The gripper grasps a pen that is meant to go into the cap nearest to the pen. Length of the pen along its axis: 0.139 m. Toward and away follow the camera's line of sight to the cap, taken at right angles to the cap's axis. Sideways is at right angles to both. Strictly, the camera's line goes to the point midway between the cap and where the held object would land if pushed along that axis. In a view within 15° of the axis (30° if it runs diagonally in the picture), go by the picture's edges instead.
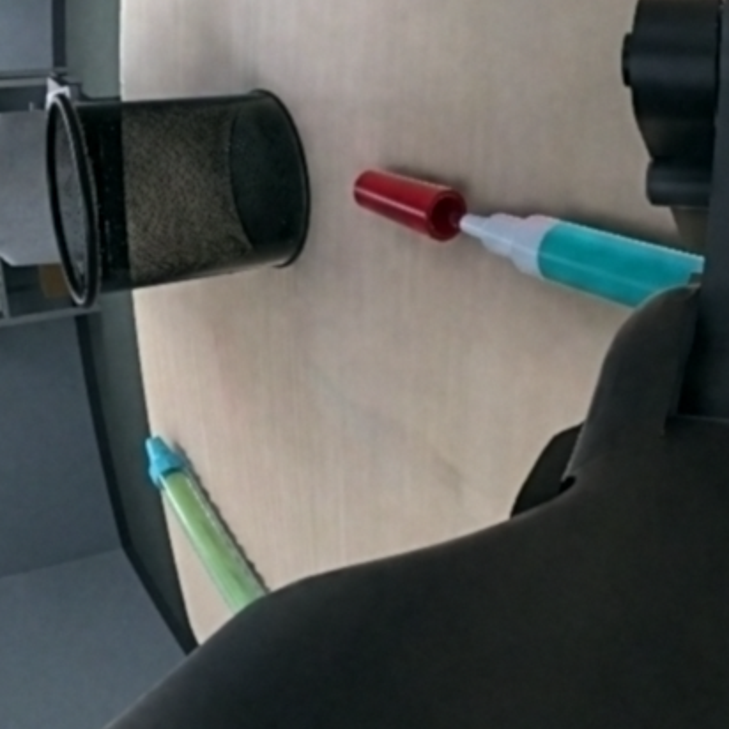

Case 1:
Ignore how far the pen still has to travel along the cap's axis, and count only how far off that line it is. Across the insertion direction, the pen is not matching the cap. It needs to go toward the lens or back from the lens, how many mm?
Back from the lens, 1.9 mm.
